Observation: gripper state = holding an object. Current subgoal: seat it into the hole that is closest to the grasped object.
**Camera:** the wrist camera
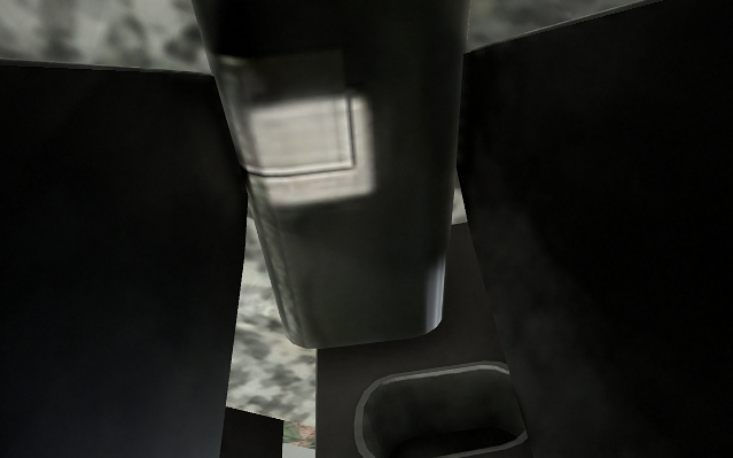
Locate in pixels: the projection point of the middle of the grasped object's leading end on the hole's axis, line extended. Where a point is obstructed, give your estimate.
(437, 372)

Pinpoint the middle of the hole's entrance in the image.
(445, 410)

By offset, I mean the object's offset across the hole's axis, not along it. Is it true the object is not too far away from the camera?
No

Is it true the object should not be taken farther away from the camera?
Yes

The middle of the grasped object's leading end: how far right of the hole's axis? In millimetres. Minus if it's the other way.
-8

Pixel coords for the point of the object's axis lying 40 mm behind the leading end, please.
(340, 74)

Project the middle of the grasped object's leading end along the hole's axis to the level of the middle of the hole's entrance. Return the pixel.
(376, 353)

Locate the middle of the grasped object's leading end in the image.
(363, 314)

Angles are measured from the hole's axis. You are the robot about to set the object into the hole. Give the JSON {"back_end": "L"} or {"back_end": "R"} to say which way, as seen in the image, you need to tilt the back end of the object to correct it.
{"back_end": "L"}

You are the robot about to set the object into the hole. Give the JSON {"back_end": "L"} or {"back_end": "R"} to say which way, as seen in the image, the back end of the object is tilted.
{"back_end": "R"}

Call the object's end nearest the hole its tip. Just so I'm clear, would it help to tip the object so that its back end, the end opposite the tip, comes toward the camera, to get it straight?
No

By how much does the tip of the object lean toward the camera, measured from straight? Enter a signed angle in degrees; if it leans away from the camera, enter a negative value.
-2°

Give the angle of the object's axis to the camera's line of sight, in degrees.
37°

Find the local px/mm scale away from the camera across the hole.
6.4

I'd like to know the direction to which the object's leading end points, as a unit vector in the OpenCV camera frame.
[0.06, 0.72, 0.70]

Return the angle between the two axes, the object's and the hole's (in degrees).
8°
